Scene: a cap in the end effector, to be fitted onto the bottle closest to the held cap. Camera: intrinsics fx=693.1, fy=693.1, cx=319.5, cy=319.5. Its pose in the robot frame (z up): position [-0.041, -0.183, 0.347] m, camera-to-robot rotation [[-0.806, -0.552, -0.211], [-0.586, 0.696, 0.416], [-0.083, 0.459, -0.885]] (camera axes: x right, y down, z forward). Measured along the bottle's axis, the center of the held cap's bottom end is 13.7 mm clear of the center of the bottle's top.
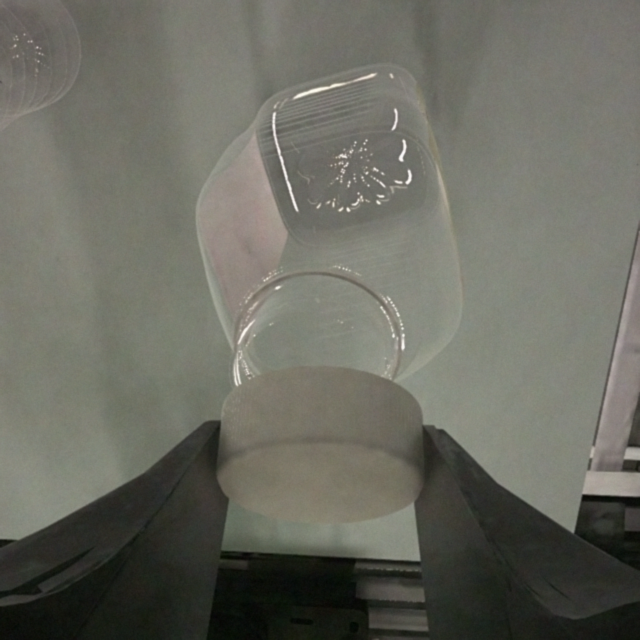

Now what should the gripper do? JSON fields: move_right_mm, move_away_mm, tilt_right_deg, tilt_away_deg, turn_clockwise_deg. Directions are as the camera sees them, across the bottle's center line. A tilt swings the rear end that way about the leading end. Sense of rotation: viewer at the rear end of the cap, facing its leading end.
{"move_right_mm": -3.7, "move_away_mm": 0.1, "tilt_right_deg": -6, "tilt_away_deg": -26, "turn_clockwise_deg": 0}

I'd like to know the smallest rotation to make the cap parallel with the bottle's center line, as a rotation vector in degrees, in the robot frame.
[20, 17, 0]

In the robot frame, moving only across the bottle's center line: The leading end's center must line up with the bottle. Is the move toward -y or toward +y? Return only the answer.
+y

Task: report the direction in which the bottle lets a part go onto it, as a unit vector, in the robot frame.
[0.00, 0.00, -1.00]

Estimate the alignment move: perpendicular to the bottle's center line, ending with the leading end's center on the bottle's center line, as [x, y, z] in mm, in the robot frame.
[3.2, 1.9, 0.0]

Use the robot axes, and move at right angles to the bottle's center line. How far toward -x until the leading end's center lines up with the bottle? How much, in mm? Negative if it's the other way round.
-3.2

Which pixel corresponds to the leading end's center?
[322, 418]

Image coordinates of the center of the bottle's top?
[311, 382]

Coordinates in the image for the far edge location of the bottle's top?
[301, 446]

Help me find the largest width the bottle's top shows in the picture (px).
159

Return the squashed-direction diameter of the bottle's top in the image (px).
133

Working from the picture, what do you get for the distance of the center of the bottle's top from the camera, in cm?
16.2 cm

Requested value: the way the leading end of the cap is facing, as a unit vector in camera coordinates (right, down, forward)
[0.03, -0.81, 0.59]

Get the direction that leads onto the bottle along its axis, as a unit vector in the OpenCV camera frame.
[0.08, -0.46, 0.88]

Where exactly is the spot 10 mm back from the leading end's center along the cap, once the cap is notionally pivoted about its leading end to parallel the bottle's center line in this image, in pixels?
[318, 447]

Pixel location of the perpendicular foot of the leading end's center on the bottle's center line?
[305, 416]

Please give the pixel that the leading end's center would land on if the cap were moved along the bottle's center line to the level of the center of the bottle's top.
[326, 384]

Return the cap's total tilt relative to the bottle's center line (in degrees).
26.5
